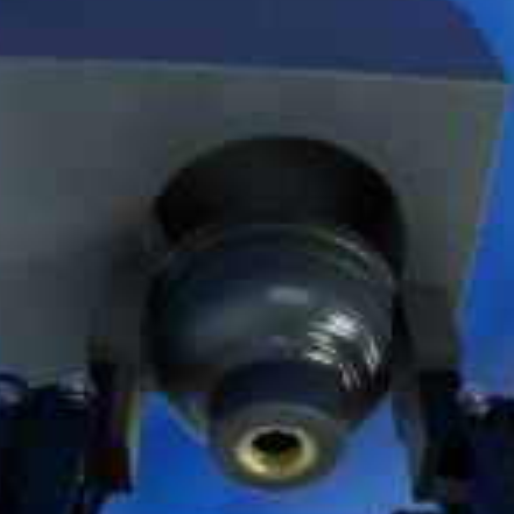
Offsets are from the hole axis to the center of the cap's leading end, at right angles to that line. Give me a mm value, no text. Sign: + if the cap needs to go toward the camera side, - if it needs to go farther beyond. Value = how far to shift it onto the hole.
7.0
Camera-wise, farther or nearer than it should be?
Farther
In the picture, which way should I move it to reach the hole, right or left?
right
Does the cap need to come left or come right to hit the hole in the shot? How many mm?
Right, 1.0 mm
